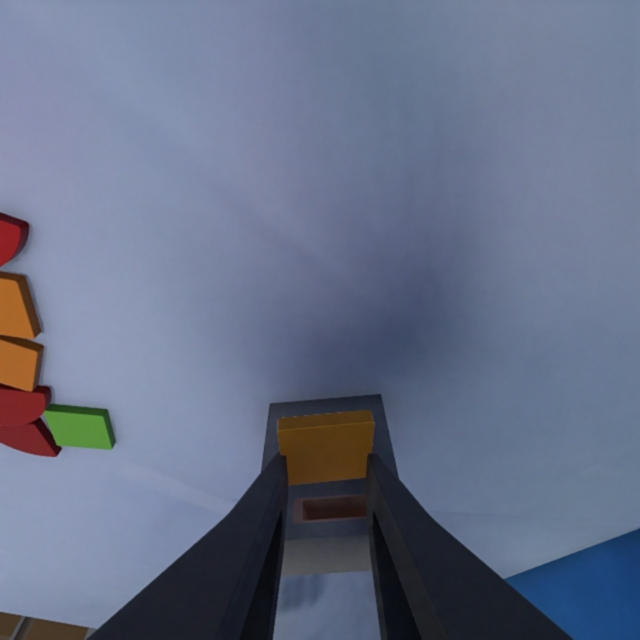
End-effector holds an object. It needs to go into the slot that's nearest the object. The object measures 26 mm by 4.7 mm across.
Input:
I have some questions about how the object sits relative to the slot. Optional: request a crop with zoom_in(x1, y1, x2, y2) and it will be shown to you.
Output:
zoom_in(220, 380, 390, 550)
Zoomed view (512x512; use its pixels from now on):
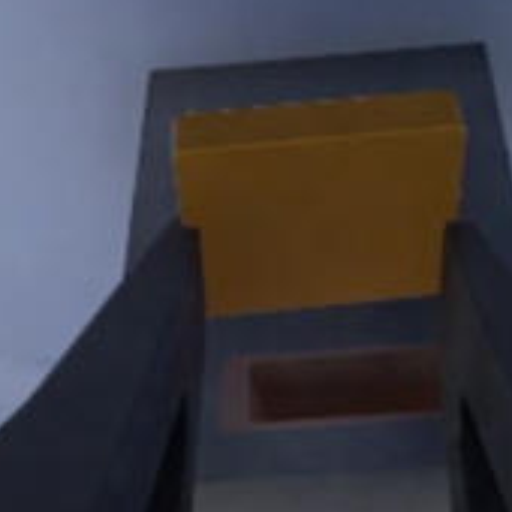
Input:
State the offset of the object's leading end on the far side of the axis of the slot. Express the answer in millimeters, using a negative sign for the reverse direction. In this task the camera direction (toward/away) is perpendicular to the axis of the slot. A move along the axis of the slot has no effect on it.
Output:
0
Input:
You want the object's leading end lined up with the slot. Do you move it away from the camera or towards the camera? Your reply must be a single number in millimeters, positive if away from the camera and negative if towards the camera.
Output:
0
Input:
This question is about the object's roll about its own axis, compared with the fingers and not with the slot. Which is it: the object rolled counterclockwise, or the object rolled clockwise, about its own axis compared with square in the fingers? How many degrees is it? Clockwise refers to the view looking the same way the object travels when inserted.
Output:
counterclockwise, 6°
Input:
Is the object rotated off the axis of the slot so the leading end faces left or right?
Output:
left
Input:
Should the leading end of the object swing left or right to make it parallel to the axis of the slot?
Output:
right
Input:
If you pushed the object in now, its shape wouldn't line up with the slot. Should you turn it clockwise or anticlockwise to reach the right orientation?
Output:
Turn it clockwise.
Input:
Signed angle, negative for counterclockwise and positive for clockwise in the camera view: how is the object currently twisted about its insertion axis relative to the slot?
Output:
-4°
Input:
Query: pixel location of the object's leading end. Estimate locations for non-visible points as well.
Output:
(321,285)
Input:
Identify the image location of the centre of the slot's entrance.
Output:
(370,383)
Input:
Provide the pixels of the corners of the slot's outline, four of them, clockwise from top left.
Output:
(249,362), (488,345), (498,406), (248,423)
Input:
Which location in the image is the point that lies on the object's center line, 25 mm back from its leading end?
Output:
(318,126)
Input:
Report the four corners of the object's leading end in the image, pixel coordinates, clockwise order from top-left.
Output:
(195,277), (441,252), (450,294), (195,320)
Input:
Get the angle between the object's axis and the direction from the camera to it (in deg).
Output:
31°
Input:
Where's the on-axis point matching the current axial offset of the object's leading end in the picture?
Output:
(357,279)
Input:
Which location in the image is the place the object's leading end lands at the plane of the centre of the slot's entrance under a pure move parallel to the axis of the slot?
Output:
(338,389)
